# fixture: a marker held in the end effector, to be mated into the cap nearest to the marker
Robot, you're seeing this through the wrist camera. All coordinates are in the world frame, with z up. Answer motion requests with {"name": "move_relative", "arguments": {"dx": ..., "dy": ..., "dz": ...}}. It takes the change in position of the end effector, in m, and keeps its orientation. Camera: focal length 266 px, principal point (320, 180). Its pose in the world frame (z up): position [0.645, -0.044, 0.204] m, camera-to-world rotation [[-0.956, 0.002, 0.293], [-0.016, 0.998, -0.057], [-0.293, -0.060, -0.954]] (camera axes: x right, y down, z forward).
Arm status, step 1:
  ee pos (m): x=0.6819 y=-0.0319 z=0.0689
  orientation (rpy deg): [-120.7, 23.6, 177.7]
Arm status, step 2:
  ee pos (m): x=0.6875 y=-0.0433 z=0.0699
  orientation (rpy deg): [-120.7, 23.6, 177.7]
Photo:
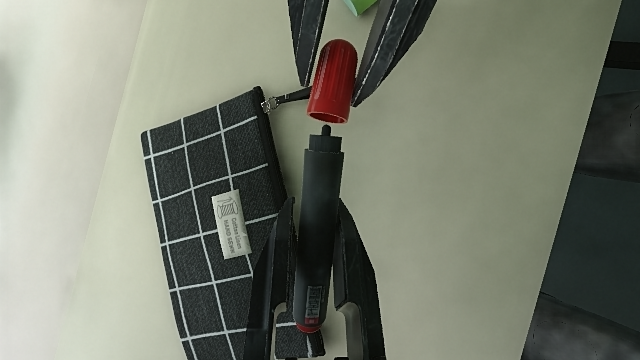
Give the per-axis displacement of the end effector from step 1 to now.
x=0.0056 y=-0.0114 z=0.0010
